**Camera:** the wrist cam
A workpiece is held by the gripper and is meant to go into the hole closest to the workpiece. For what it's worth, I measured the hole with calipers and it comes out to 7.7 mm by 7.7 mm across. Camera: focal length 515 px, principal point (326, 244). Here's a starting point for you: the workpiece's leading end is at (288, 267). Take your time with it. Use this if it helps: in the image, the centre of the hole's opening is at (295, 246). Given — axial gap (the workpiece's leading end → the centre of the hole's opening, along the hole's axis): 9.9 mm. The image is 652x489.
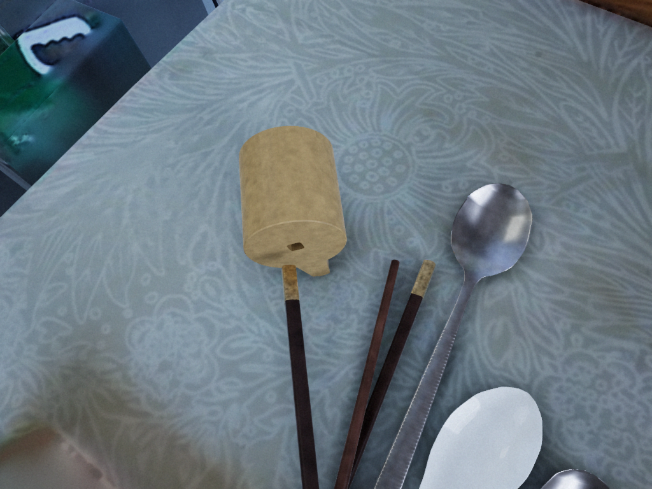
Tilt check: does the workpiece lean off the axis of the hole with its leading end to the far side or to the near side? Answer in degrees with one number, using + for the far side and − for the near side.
15
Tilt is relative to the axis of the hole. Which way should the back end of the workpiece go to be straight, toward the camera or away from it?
Away from the camera, by 15°.
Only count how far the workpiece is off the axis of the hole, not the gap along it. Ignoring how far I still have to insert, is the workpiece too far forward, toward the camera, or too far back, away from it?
It's too far back.
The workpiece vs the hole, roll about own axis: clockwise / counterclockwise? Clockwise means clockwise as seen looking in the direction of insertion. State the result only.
Clockwise
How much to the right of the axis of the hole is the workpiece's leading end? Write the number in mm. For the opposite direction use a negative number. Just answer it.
-5
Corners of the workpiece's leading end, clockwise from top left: (282, 263), (295, 263), (294, 272), (281, 272)
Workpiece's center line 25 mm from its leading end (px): (292, 308)
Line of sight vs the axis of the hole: 63°
